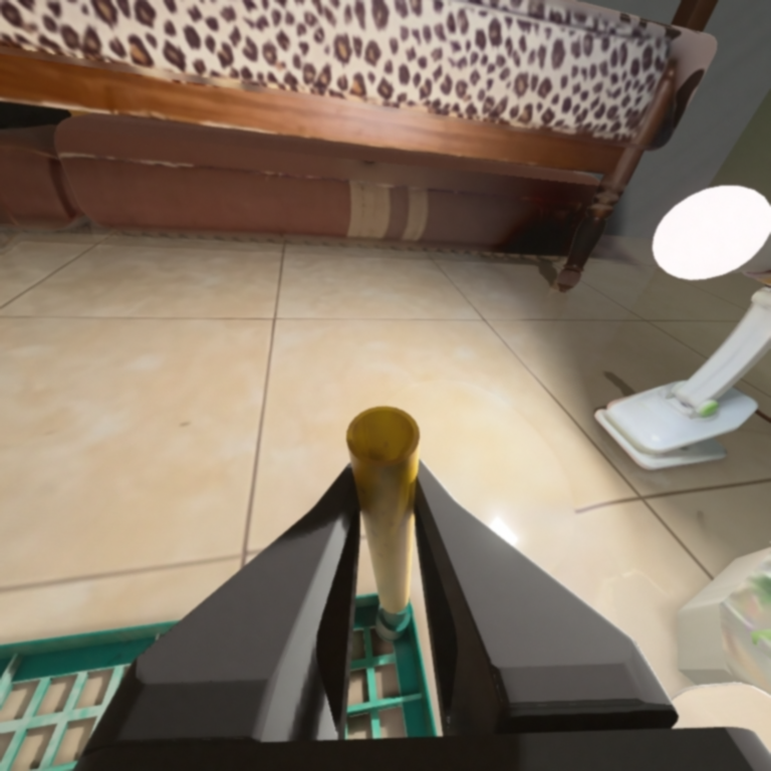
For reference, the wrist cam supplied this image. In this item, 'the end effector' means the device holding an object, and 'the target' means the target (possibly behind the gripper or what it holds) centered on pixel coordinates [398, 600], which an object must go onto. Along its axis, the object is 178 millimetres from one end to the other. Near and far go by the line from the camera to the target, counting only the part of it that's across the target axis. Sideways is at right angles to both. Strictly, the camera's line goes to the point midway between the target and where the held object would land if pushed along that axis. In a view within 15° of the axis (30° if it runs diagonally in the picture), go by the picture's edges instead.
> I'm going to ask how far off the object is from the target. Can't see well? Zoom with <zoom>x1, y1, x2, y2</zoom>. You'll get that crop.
<zoom>320, 550, 430, 660</zoom>
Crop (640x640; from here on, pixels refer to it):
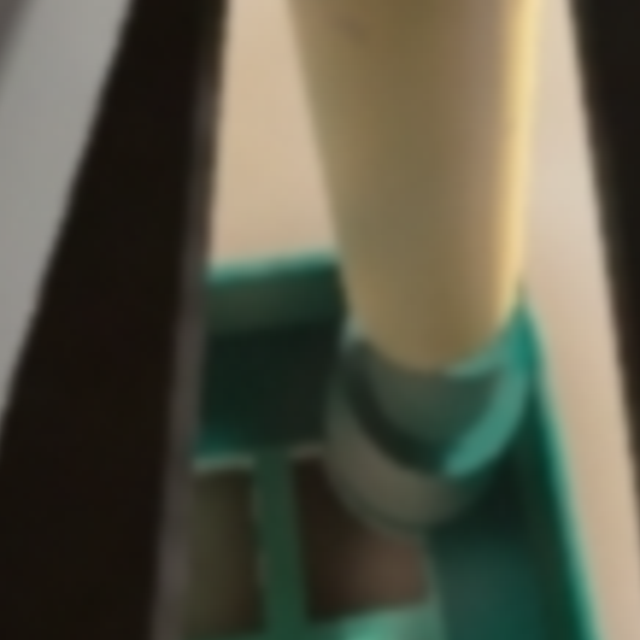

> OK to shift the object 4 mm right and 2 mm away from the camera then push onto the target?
Not yet. Swing the object's top 5° right and 9° away from the camera, pivoting on its lower end. Then make that move, and guide it straight on.

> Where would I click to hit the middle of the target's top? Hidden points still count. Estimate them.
(458, 297)

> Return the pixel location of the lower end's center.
(430, 266)

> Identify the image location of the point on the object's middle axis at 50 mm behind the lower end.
(421, 136)

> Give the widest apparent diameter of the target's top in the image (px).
155 px

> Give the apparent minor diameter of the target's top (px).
132 px

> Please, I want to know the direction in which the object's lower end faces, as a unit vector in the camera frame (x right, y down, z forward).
[0.03, 0.70, 0.71]

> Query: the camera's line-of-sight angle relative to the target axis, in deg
19°

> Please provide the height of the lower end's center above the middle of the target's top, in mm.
9 mm

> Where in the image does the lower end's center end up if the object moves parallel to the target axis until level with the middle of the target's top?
(420, 296)
